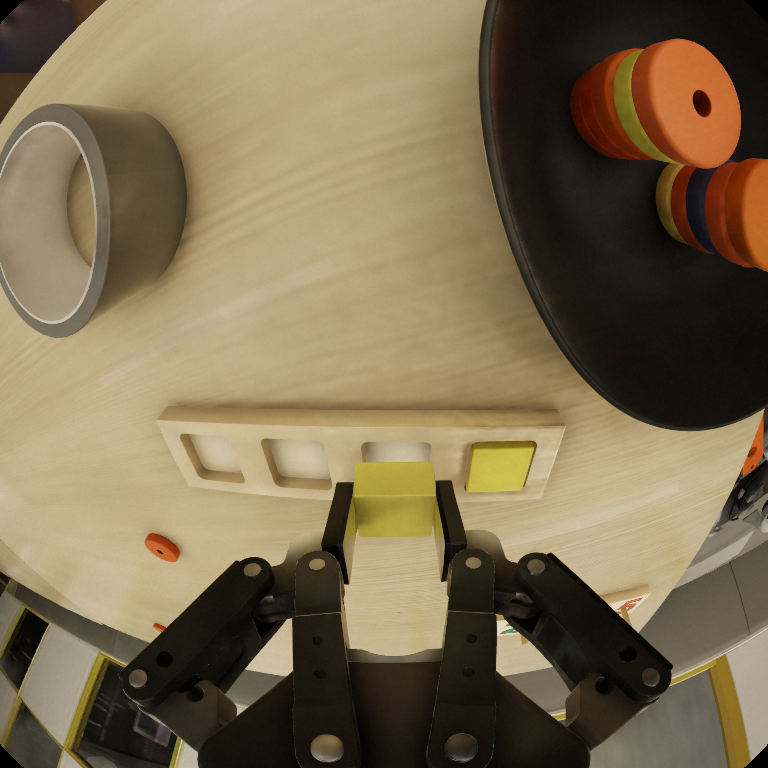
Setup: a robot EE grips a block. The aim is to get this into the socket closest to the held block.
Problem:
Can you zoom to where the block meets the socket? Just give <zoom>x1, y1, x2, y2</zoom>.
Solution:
<zoom>320, 310, 550, 540</zoom>
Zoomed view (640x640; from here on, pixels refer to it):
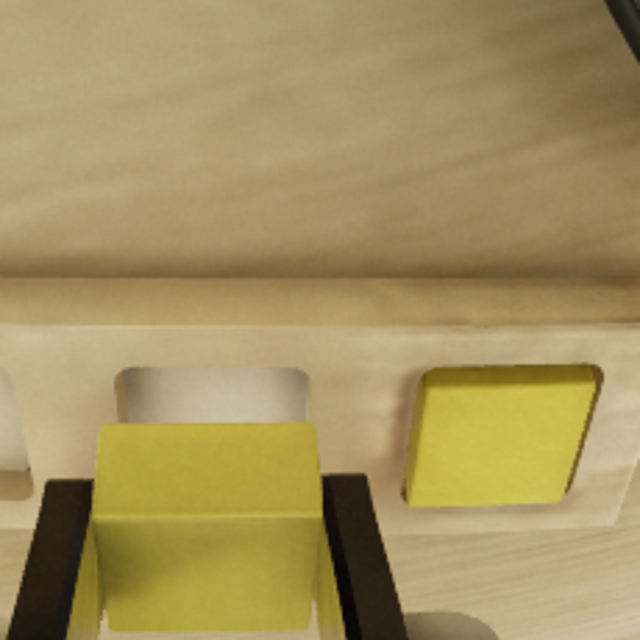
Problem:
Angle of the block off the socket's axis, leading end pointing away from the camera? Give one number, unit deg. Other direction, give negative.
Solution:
-3
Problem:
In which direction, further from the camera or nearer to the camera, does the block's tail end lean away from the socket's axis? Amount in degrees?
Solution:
Further, 3°
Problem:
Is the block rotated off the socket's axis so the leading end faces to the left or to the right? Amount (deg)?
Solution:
Left, 3°
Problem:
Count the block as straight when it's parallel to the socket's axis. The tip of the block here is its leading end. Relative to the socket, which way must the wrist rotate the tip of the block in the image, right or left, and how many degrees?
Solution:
Right, 3 degrees
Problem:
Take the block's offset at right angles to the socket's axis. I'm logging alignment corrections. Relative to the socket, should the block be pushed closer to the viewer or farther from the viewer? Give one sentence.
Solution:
It should be pushed farther from the viewer.
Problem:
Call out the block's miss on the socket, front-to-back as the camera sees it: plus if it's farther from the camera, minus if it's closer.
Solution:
-14 mm
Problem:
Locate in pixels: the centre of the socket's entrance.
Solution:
(214, 443)
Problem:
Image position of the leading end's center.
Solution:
(208, 485)
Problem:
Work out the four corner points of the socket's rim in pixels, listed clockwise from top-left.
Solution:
(111, 366), (312, 367), (305, 509), (129, 506)
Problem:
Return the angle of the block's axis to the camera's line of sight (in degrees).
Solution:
52°
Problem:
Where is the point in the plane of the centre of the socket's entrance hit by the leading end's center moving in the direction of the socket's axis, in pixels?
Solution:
(214, 383)
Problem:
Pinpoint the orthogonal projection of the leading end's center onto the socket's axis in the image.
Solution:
(207, 544)
